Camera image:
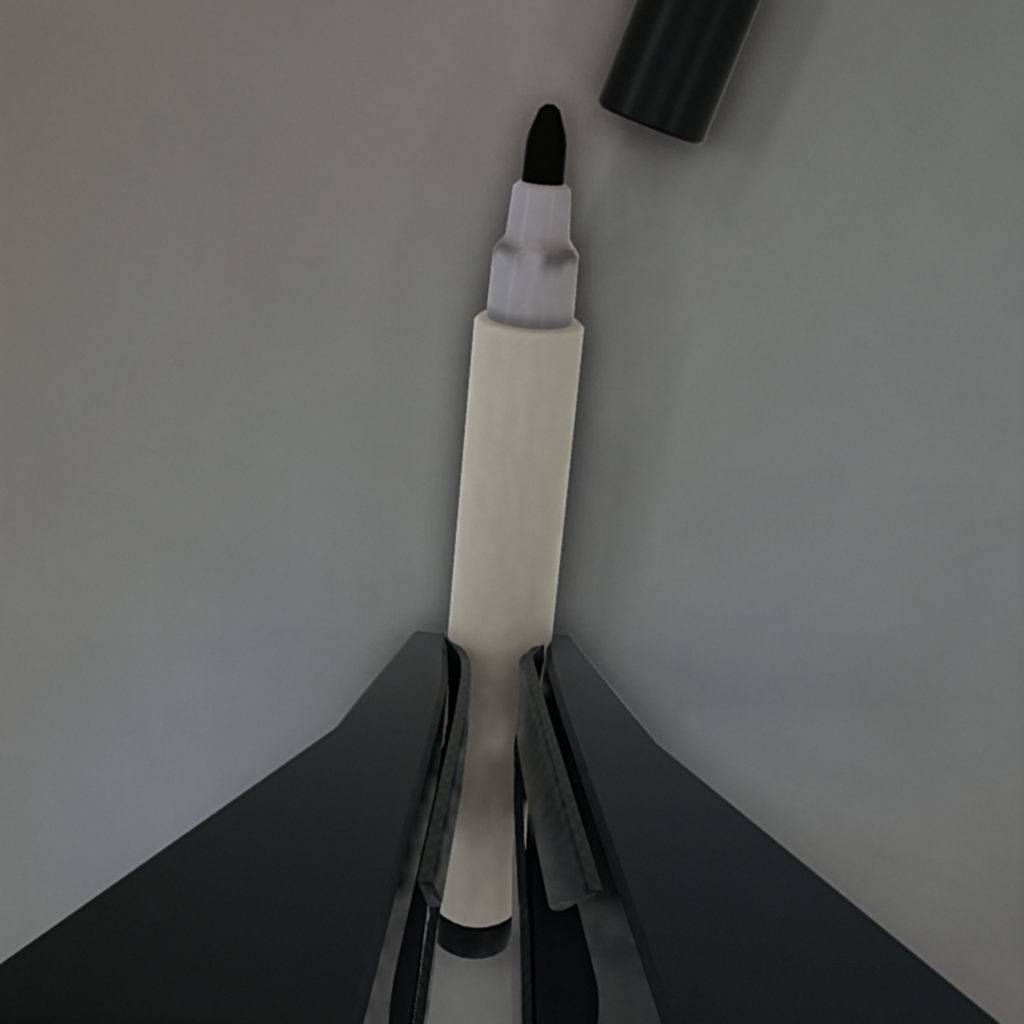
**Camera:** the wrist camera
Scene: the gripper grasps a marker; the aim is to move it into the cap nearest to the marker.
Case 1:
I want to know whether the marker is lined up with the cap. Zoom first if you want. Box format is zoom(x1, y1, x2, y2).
zoom(330, 0, 790, 460)
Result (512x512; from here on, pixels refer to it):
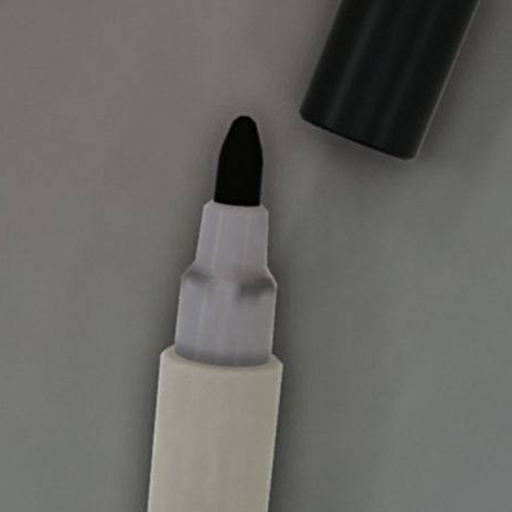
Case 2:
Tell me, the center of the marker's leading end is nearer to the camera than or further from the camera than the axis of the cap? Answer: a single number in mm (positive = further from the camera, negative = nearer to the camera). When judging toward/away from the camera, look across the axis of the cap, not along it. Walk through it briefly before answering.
Leading end at (244, 115), cap at (355, 139)
Gap along the axis ≈ 1.3 mm
Pushed straight in, it lands at (250, 99)
Its miss has a component of 1.6 px nearer to the camera
Scale that way ≈ 0.49 px/mm
Offset = 1.6 / 0.49 = 3.3 mm
So: -3.3
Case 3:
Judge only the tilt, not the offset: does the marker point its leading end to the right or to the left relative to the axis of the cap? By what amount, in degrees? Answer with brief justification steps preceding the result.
Leading end at (244, 115)
30 mm back along its center line: (212, 462)
If it were straight, that would be at (127, 444)
The difference has a component of 85.8 px to the right
At about 11.07 px/mm, that's 85.8 / 11.07 = 7.8 mm
Its back end leans asin(7.8 / 30) = 15° that way, so its leading end points to the left
So: left, 15°
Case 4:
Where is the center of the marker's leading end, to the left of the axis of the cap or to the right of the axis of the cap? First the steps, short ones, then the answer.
Leading end at (244, 115), cap at (355, 139)
Gap along the axis ≈ 1.3 mm
Pushed straight in, it lands at (250, 99)
Its miss has a component of 112.0 px to the left
Scale that way ≈ 12.03 px/mm
Offset = 112.0 / 12.03 = 9.3 mm
So: left
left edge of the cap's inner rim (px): (305, 119)
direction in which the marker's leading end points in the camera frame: [0.09, -0.92, -0.38]
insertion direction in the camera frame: [0.34, -0.87, -0.36]
